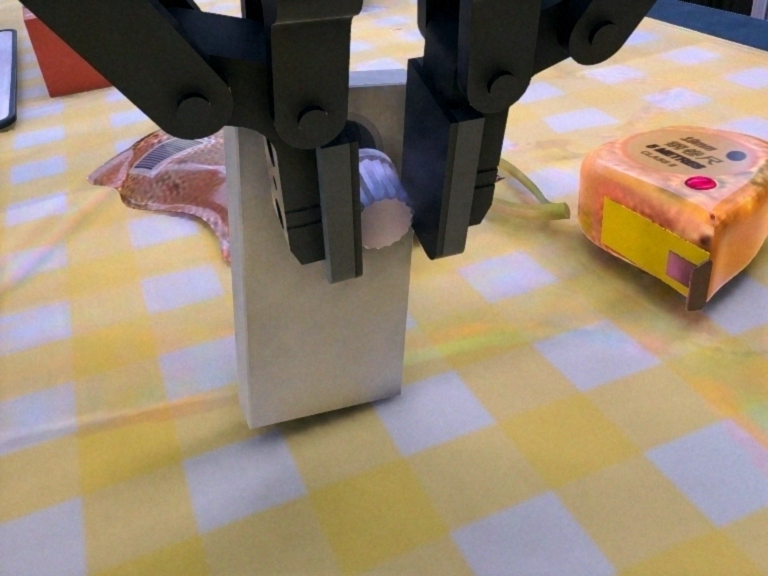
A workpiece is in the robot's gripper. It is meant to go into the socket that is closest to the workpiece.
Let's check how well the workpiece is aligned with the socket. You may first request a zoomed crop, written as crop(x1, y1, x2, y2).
crop(270, 80, 450, 260)
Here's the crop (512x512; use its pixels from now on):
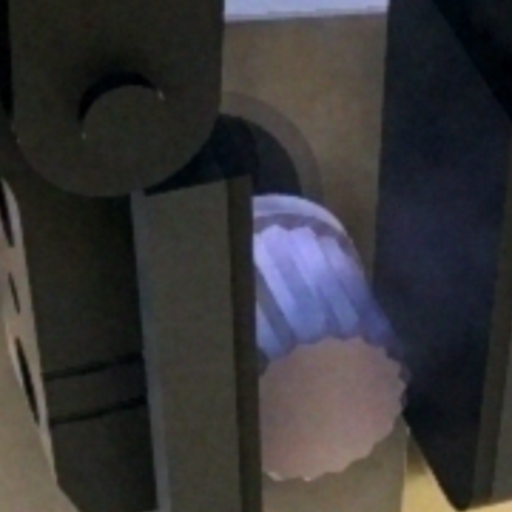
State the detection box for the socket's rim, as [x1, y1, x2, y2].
[99, 113, 302, 321]
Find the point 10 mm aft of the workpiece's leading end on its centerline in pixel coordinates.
[293, 360]
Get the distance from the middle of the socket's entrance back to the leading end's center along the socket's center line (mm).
9.2 mm
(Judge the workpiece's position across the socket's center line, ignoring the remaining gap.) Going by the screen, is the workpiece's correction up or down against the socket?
The correction is up on the screen.
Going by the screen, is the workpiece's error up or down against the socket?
The error is down on the screen.
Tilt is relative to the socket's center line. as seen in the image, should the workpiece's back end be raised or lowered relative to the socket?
it should be raised.
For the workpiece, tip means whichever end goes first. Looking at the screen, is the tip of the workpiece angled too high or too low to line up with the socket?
Too high
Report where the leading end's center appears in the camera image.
[254, 286]
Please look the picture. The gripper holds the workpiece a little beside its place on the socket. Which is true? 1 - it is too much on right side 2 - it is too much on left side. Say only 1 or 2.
1
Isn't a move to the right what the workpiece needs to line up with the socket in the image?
No
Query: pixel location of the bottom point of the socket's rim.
[206, 320]
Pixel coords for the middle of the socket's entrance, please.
[202, 219]
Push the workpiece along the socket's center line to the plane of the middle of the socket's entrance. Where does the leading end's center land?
[213, 247]
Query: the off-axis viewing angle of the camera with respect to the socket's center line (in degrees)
28°
